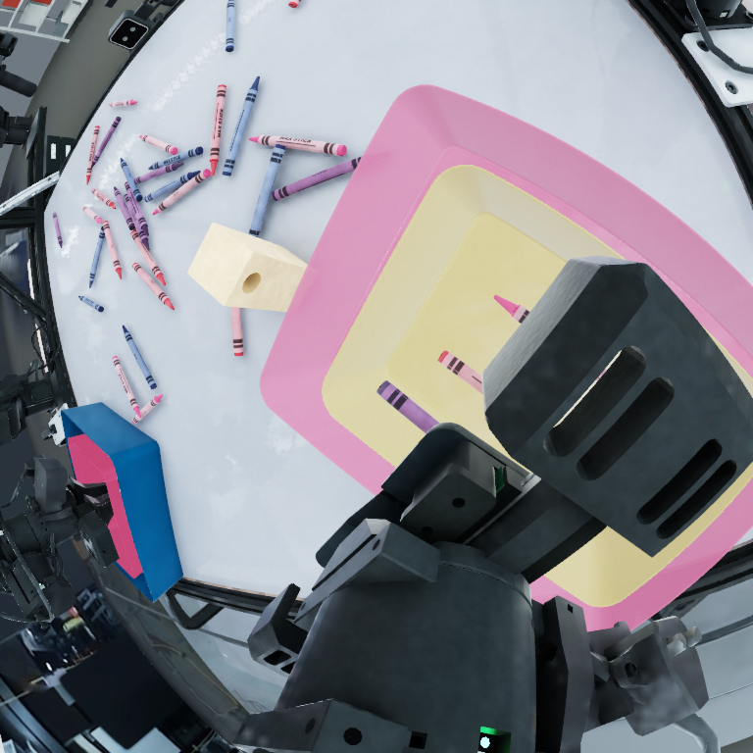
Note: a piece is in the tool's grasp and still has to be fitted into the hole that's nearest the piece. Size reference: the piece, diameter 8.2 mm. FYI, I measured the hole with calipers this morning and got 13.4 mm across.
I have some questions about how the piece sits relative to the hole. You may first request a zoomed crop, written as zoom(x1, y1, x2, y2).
zoom(210, 190, 490, 470)
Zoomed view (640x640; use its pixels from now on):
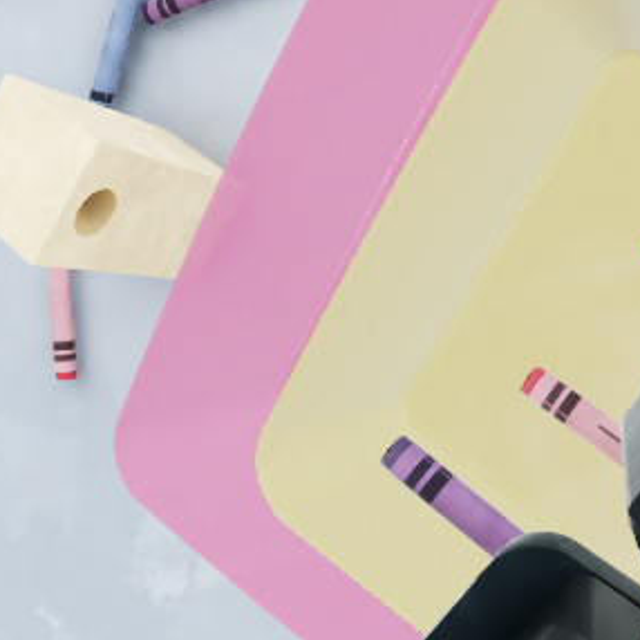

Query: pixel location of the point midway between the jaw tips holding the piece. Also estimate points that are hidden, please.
[547, 572]

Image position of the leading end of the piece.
[391, 448]

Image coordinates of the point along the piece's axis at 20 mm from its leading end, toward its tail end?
[464, 509]

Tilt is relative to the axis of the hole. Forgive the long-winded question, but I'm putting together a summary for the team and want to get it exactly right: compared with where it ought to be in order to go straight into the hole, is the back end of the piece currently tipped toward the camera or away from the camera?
Away

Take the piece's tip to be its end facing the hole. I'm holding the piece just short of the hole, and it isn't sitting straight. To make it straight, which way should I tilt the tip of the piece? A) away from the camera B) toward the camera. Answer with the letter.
A

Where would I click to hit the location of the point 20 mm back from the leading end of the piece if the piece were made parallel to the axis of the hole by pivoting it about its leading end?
[465, 507]

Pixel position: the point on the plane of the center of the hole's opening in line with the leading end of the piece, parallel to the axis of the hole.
[102, 217]

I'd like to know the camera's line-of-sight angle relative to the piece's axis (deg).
82

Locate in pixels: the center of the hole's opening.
[95, 212]

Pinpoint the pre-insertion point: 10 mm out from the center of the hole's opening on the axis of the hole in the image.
[121, 233]

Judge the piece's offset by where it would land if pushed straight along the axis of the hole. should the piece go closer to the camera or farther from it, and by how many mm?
closer to the camera, 3.5 mm

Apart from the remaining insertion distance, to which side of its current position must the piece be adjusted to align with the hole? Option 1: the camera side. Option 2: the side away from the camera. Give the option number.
1

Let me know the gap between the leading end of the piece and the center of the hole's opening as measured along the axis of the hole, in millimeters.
92.6
